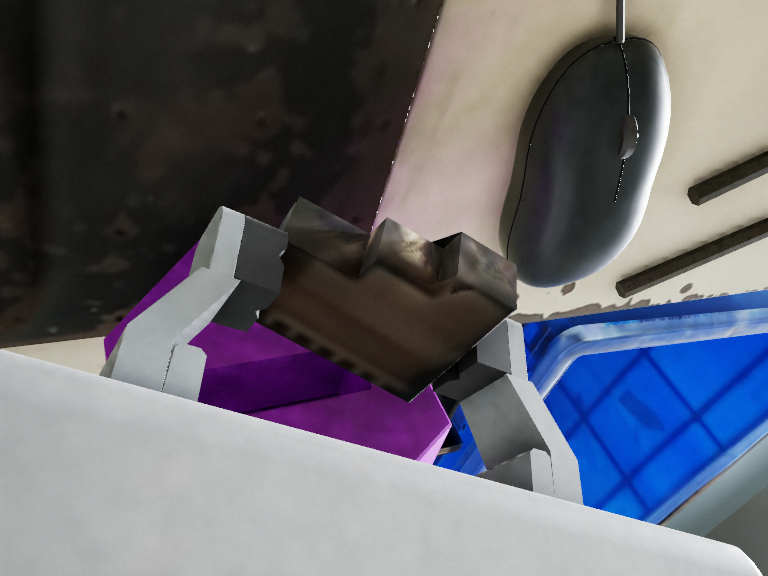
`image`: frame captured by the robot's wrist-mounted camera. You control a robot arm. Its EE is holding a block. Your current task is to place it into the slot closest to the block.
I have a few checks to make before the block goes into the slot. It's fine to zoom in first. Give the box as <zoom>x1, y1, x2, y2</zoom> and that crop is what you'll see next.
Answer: <zoom>50, 130, 460, 540</zoom>
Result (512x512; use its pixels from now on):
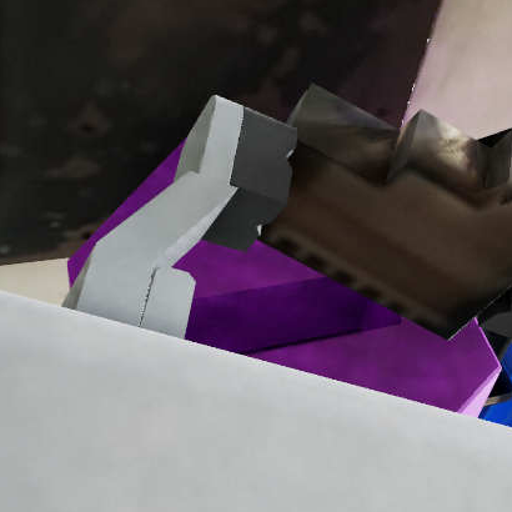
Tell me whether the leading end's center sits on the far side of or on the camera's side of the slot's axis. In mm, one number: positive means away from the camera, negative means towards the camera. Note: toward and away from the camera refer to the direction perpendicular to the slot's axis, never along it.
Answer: -6.3
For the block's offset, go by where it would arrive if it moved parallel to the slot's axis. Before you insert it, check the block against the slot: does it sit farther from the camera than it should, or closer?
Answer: Closer
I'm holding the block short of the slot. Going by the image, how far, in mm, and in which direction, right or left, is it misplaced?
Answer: 10.4 mm, right
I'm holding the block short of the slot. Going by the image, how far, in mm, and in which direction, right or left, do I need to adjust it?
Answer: 10.4 mm, left
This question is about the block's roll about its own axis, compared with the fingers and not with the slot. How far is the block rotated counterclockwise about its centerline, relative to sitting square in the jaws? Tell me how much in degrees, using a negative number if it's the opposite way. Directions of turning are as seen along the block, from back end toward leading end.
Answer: -13
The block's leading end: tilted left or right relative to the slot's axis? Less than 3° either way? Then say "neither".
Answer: left
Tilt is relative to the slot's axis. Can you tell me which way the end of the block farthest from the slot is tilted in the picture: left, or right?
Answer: Right
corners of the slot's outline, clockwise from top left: (165, 303), (377, 268), (403, 323), (181, 367)
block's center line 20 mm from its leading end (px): (402, 197)
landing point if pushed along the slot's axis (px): (329, 345)
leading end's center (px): (350, 258)
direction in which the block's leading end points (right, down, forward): [-0.52, 0.60, 0.61]
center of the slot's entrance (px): (287, 313)
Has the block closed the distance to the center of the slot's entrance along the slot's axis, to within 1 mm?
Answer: no
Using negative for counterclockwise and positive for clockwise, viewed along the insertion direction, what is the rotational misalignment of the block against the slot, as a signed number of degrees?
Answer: +32°
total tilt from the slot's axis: 19°
